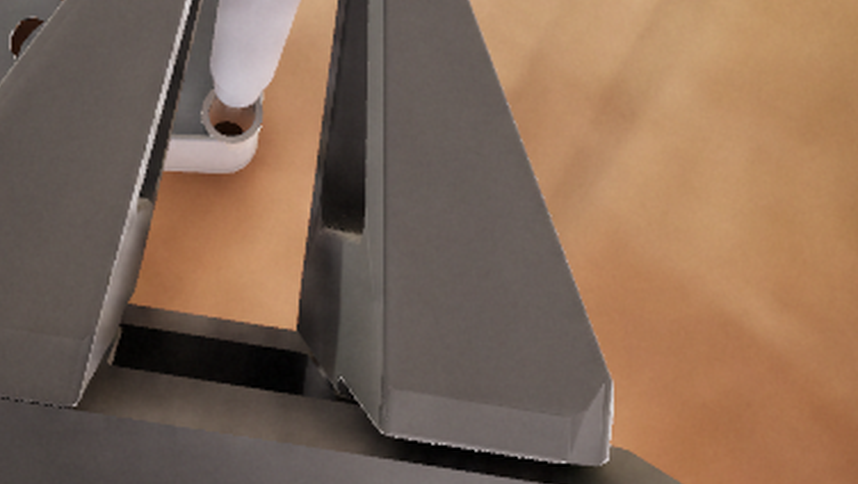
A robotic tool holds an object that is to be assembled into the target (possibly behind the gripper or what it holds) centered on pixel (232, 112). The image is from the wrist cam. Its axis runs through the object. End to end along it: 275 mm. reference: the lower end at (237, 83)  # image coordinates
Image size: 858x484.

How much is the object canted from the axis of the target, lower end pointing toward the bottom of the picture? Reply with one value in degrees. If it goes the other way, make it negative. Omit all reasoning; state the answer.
+5
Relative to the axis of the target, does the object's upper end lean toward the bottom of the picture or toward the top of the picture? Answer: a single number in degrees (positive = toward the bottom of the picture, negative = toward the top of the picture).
-5
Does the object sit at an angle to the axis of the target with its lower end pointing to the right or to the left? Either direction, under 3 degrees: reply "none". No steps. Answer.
none
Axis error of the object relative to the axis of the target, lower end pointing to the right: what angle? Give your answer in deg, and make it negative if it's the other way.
-1
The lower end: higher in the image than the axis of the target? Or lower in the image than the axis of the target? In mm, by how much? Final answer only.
5.4 mm higher
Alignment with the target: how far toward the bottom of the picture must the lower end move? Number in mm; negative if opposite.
+5.4
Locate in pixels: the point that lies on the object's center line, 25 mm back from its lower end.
(244, 55)
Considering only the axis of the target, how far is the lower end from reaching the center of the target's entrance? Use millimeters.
Hard to tell when looking along the axis: about 0 to 27 mm. A look from the side would help.
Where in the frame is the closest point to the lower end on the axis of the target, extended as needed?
(234, 104)
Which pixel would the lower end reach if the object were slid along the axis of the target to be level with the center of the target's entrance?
(236, 92)
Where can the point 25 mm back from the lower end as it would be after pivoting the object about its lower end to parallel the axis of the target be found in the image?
(242, 64)
